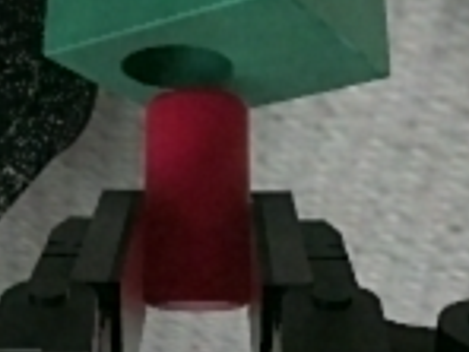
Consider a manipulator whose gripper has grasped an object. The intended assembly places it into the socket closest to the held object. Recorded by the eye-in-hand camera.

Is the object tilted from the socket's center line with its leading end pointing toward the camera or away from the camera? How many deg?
Toward, 1°
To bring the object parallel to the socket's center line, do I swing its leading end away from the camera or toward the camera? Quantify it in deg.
Away, 1°
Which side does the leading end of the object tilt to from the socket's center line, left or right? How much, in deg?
0°
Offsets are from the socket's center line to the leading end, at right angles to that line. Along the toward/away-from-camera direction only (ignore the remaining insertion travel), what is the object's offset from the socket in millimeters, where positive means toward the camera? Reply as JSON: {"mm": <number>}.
{"mm": -8.0}
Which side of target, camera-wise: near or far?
Far.
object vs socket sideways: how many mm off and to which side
3.4 mm, right
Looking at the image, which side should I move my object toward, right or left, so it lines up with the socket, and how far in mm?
Left, 3.4 mm
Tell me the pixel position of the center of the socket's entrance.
(177, 68)
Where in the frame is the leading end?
(197, 102)
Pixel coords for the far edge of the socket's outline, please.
(177, 88)
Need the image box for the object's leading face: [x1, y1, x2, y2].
[146, 84, 248, 118]
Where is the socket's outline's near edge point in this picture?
(177, 45)
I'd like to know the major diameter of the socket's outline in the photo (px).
113 px
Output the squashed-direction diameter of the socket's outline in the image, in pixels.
44 px
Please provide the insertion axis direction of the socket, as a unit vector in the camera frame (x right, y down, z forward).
[-0.01, -0.90, 0.44]
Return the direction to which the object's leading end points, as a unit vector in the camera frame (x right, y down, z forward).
[-0.02, -0.91, 0.42]
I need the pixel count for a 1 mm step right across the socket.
6.1
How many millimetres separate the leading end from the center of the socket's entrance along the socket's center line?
3.0 mm
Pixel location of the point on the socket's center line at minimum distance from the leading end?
(176, 85)
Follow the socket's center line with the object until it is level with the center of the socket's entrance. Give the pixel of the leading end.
(197, 86)
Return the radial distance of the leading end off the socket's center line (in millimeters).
8.7 mm
